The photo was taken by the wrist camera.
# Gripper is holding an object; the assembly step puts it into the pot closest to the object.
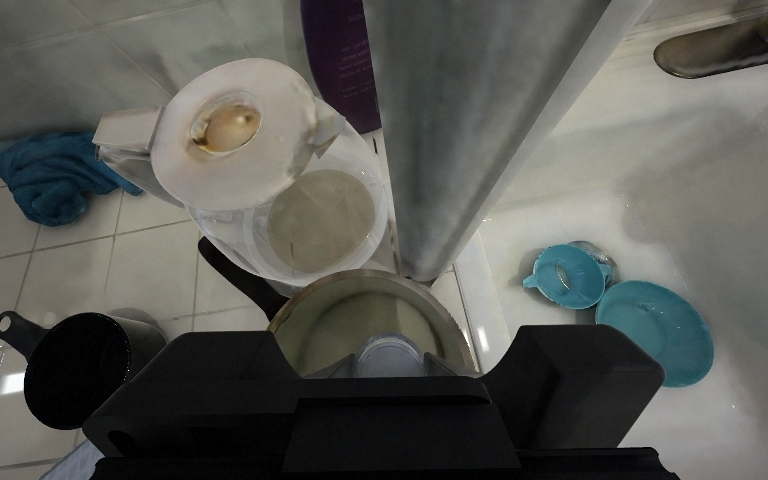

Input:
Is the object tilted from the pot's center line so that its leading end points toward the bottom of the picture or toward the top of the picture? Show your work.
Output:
Leading end at (389, 372)
20 mm back along its center line: (389, 375)
If it were straight, that would be at (387, 380)
The difference has a component of 4.4 px toward the top of the picture
At about 1.85 px/mm, that's 4.4 / 1.85 = 2.4 mm
Its back end leans asin(2.4 / 20) = 7° that way, so its leading end points toward the bottom of the picture
Answer: down
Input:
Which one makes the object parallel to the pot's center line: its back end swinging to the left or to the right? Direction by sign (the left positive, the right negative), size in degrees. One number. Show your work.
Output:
Leading end at (389, 372)
20 mm back along its center line: (389, 375)
If it were straight, that would be at (387, 380)
The difference has a component of 2.7 px to the right
At about 1.64 px/mm, that's 2.7 / 1.64 = 1.6 mm
Its back end leans asin(1.6 / 20) = 5° that way, so its leading end points to the left
Answer: 5
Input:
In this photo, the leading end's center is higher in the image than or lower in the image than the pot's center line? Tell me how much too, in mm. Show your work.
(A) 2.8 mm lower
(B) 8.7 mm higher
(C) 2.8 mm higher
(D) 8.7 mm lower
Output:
Leading end at (389, 372), pot at (358, 383)
Gap along the axis ≈ 5.0 mm
Pushed straight in, it lands at (390, 370)
Its miss has a component of 13.9 px toward the top of the picture
Scale that way ≈ 1.59 px/mm
Offset = 13.9 / 1.59 = 8.7 mm
Answer: B
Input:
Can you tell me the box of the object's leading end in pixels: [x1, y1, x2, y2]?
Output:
[352, 332, 427, 417]
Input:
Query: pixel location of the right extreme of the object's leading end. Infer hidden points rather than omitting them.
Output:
(427, 373)
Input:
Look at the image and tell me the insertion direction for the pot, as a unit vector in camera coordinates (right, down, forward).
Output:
[0.10, 0.29, 0.95]
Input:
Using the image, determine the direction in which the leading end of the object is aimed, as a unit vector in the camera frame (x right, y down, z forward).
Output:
[0.02, 0.40, 0.92]
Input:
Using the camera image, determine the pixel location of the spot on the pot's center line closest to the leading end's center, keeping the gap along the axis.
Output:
(357, 385)
